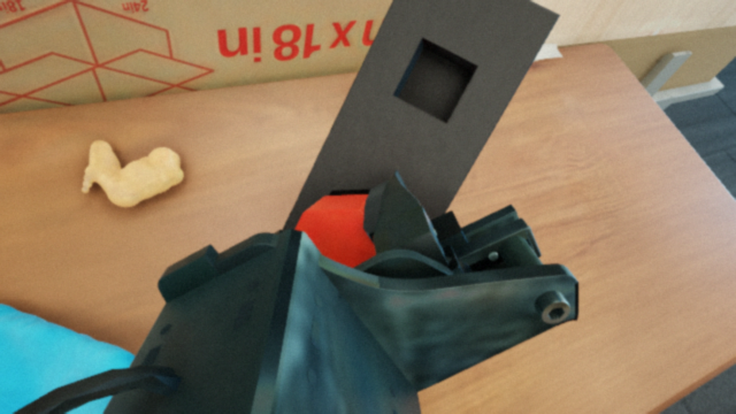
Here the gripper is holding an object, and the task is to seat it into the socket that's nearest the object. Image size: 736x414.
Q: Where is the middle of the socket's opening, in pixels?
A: (356, 228)
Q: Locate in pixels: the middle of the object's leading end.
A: (350, 235)
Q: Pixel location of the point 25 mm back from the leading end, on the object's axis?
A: (337, 257)
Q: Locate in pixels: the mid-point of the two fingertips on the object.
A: (340, 227)
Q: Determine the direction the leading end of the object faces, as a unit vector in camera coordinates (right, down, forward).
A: [0.11, -0.20, 0.97]
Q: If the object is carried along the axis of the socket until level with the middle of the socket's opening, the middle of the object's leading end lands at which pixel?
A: (356, 228)
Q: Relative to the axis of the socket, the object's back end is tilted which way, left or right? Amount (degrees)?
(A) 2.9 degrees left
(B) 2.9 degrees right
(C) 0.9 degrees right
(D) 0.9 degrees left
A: B
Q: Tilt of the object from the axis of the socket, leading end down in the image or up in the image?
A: Up
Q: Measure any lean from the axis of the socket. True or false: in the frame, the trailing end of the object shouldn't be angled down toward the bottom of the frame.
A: True
